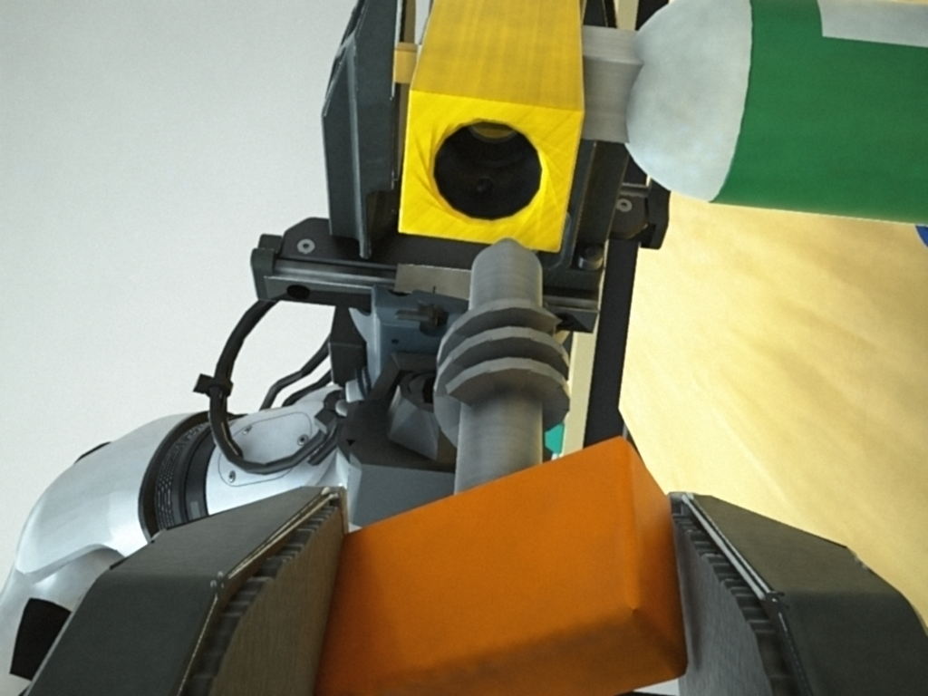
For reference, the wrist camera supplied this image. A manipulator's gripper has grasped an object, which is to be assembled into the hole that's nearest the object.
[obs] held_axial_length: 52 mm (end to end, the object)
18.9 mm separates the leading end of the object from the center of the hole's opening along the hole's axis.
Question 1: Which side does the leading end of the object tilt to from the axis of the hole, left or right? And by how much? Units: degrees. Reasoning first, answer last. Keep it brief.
Leading end at (507, 246)
30 mm back along its center line: (499, 458)
If it were straight, that would be at (498, 438)
The difference has a component of 2.9 px right
At about 12.17 px/mm, that's 2.9 / 12.17 = 0.2 mm
Its tail end leans asin(0.2 / 30) = 0° that way
=> 0°

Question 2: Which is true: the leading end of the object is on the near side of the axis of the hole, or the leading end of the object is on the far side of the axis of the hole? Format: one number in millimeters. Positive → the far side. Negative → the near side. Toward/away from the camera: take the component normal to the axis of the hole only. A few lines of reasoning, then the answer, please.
Leading end at (507, 246), hole at (486, 174)
Gap along the axis ≈ 18.9 mm
Pushed straight in, it lands at (512, 162)
Its miss has a component of 13.8 px to the near side
Scale that way ≈ 7.64 px/mm
Offset = 13.8 / 7.64 = 1.8 mm
=> -1.8

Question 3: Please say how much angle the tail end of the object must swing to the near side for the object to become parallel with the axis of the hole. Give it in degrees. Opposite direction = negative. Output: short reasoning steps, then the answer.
If it were straight, the object would be seen about 31° from end-on
It's seen about 36° from end-on
Its tail end leans 36 - 31 = 5° to the far side, so its leading end points to the near side
=> 5

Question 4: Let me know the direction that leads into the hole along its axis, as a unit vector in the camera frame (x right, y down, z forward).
[0.06, -0.60, 0.80]

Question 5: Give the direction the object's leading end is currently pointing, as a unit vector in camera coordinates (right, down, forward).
[0.05, -0.66, 0.75]
